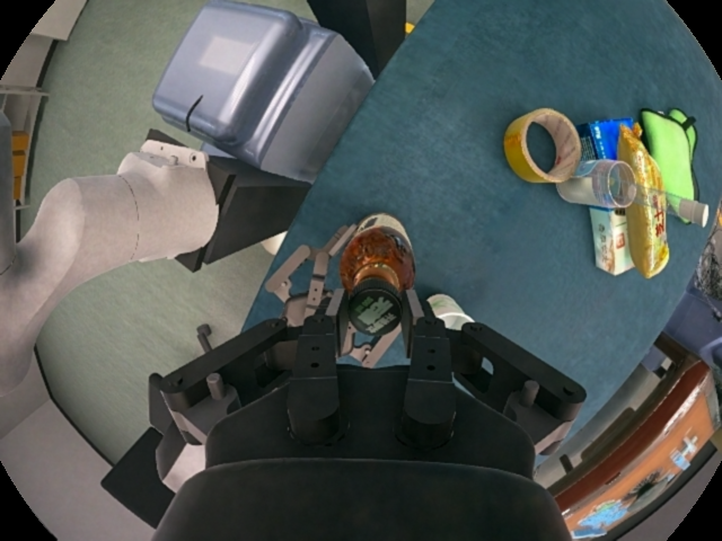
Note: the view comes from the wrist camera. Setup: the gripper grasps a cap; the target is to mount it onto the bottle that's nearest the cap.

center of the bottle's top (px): (374, 292)
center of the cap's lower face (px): (374, 301)
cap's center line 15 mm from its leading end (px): (374, 312)
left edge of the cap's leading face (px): (349, 296)
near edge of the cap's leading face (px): (380, 277)
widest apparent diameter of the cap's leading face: 51 px
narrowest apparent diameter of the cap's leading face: 47 px
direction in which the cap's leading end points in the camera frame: [0.06, -0.29, 0.95]
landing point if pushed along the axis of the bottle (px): (376, 293)
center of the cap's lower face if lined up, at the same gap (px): (372, 301)

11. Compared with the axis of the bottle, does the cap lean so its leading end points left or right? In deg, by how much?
left, 3.8°

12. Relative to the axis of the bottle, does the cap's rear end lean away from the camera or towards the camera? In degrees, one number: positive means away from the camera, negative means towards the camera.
+0.3
